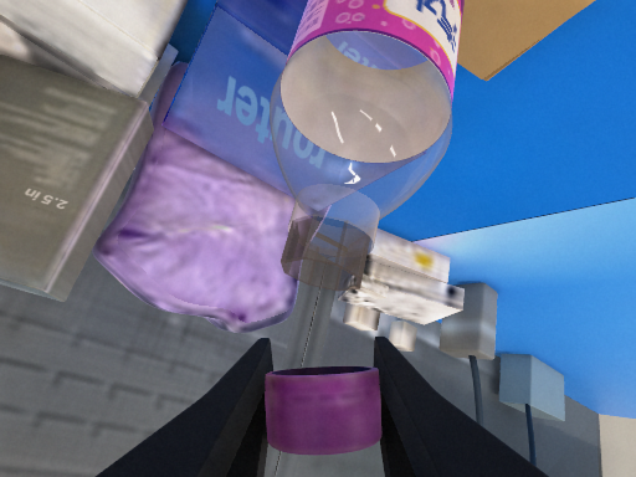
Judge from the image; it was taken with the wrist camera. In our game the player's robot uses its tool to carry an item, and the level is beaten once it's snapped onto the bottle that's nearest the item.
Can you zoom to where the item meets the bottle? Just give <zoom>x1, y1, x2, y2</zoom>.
<zoom>160, 167, 470, 477</zoom>
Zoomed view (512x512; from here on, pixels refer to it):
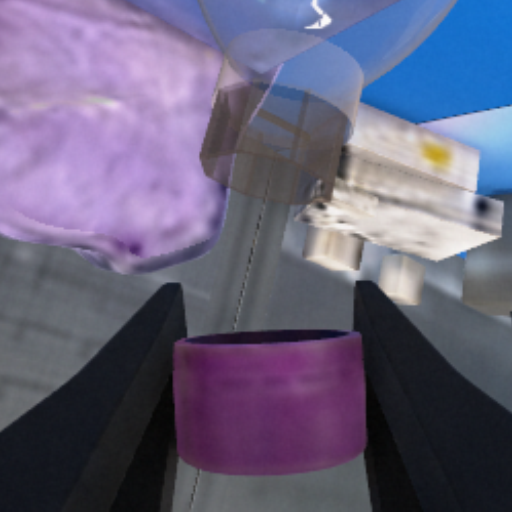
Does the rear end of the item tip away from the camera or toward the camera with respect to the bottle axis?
away
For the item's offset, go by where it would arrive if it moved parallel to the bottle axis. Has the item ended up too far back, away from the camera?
Yes
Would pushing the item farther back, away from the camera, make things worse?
Yes
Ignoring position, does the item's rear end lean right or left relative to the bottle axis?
right
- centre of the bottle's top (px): (266, 179)
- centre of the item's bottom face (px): (267, 336)
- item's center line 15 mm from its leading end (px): (271, 437)
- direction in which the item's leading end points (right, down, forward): [-0.04, -0.97, 0.24]
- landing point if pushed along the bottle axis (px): (299, 192)
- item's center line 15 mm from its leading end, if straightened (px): (245, 437)
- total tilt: 19°
